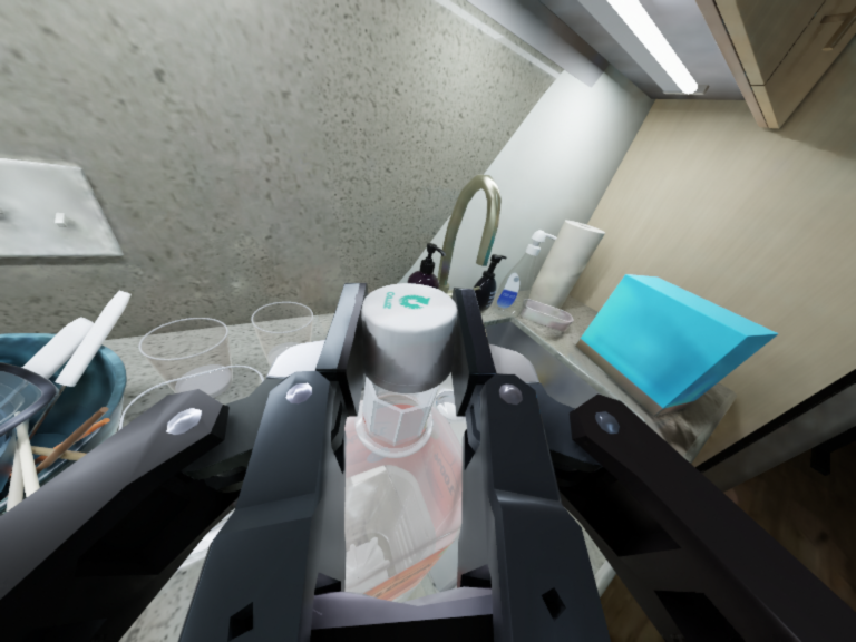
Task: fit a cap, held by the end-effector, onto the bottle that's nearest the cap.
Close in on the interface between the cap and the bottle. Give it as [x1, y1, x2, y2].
[320, 270, 500, 450]
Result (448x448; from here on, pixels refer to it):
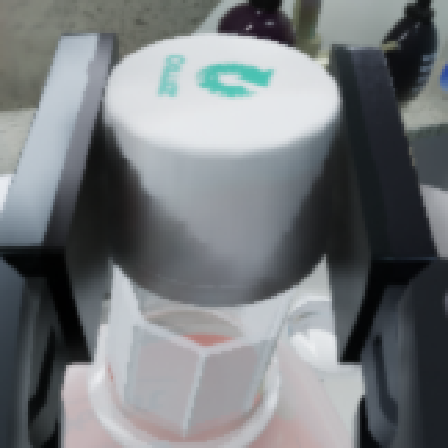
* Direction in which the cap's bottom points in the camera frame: [-0.08, 0.83, 0.56]

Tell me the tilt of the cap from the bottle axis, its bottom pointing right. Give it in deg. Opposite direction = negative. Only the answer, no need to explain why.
8

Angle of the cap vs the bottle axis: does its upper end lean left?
Yes
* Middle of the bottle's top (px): (208, 277)
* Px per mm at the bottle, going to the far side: 5.1
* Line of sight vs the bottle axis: 42°
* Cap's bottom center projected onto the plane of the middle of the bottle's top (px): (210, 260)
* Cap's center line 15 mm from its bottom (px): (223, 137)
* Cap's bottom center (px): (219, 220)

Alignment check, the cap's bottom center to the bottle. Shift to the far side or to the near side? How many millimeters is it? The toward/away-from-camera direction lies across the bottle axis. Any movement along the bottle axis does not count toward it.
3.3 mm to the near side

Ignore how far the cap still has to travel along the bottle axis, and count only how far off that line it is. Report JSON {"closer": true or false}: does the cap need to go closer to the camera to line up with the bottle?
{"closer": true}
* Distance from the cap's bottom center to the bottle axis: 3.3 mm
